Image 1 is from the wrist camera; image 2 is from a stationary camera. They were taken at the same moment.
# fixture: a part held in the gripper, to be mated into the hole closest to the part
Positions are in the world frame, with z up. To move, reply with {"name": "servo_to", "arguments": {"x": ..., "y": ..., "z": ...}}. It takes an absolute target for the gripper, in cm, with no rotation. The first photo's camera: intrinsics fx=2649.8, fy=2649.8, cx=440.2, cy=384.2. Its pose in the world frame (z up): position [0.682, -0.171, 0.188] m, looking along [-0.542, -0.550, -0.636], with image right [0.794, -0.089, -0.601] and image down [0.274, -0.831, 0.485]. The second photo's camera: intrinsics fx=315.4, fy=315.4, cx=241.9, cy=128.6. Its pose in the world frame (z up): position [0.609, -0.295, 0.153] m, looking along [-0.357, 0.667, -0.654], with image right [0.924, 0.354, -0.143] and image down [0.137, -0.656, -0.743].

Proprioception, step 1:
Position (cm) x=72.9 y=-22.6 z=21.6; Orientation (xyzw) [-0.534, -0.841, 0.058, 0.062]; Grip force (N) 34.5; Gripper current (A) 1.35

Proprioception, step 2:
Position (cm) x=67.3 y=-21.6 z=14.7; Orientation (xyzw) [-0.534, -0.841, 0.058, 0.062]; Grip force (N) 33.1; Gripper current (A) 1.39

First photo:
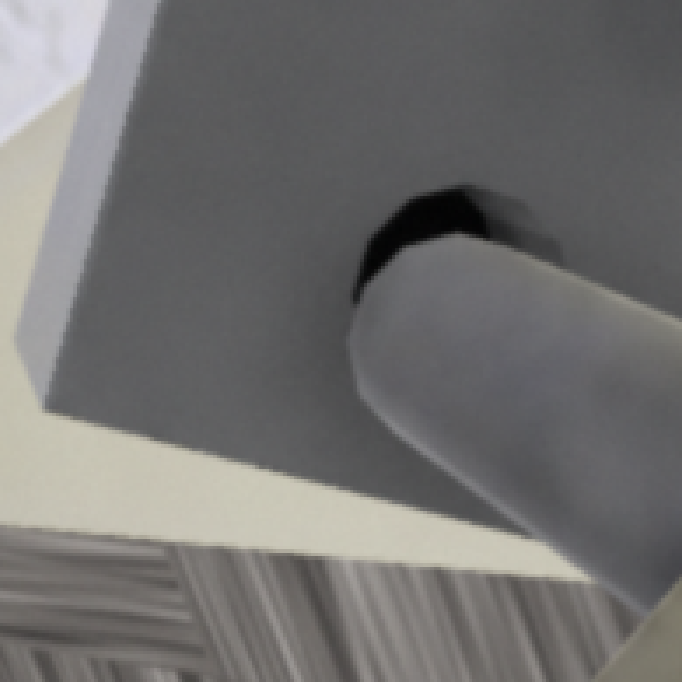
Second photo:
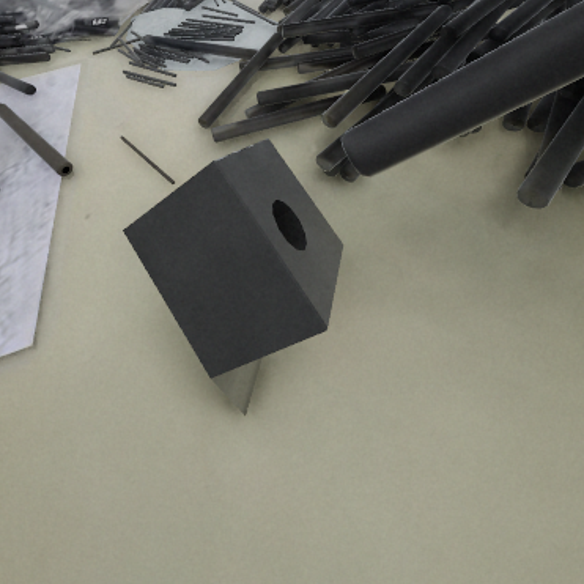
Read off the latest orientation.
[-0.534, -0.841, 0.058, 0.062]
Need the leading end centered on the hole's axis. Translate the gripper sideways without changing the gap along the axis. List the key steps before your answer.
Now at x=67.3 y=-21.6 z=14.7
Move by x=0.4 y=-0.1 z=-0.4
x: 67.3 + 0.4 = 67.7
y: -21.6 - 0.1 = -21.7
z: 14.7 - 0.4 = 14.3
Answer: {"name": "servo_to", "arguments": {"x": 67.7, "y": -21.7, "z": 14.3}}
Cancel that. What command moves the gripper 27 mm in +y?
{"name": "servo_to", "arguments": {"x": 67.3, "y": -18.9, "z": 14.7}}
